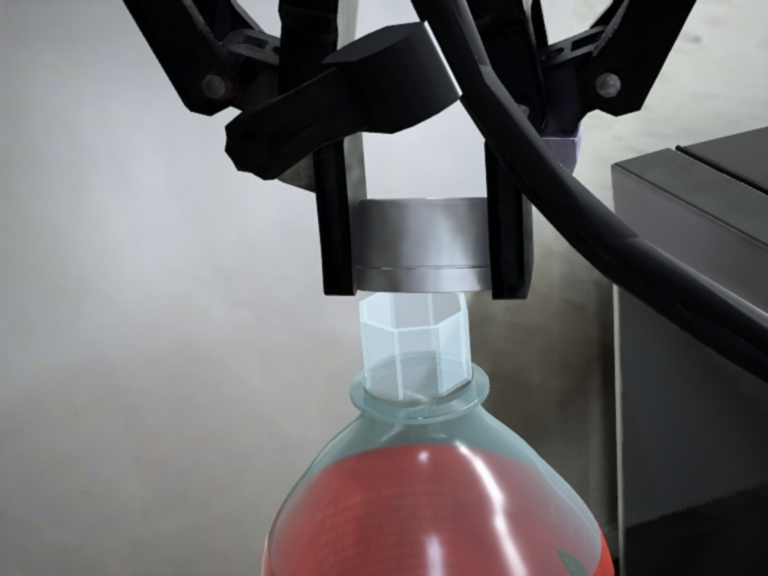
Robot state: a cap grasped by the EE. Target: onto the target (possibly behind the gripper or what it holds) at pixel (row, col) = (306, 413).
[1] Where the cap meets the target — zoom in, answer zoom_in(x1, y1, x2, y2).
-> zoom_in(310, 150, 560, 400)
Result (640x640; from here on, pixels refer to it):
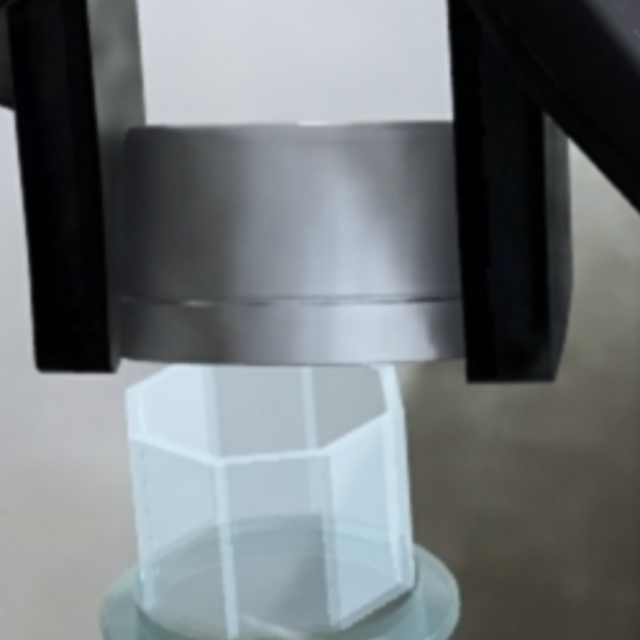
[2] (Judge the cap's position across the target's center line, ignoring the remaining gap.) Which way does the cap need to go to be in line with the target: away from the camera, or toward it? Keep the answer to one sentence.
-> It needs to go away from the camera.
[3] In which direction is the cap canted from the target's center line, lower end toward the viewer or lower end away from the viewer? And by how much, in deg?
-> 21° toward
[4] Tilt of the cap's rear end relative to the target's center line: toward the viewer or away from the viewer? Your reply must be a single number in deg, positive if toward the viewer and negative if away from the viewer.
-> -21
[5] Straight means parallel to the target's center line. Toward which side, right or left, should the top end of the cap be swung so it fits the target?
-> left
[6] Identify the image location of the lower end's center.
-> (298, 355)
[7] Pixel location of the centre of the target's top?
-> (264, 400)
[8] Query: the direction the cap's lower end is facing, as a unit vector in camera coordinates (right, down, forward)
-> [0.01, 1.00, 0.06]
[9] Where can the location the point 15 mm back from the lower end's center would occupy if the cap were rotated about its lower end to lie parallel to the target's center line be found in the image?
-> (287, 195)
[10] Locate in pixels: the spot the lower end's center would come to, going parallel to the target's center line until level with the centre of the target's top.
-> (302, 416)
